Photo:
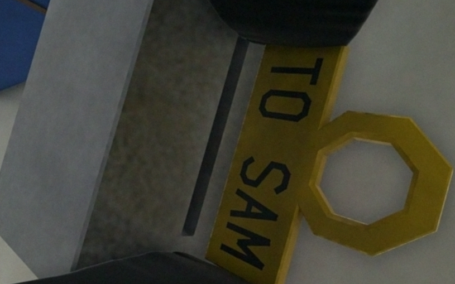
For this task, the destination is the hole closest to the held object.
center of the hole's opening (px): [216, 134]
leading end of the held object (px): [239, 150]
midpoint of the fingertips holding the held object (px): [252, 153]
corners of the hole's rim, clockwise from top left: [240, 27], [250, 37], [193, 236], [180, 236]
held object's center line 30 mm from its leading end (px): [391, 187]
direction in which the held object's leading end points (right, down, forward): [-0.73, -0.20, 0.66]
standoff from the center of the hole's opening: 7.5 mm
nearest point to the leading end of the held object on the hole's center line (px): [242, 139]
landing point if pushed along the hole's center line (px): [213, 144]
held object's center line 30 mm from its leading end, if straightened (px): [391, 188]

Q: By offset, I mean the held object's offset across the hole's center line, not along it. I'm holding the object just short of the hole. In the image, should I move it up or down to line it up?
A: up
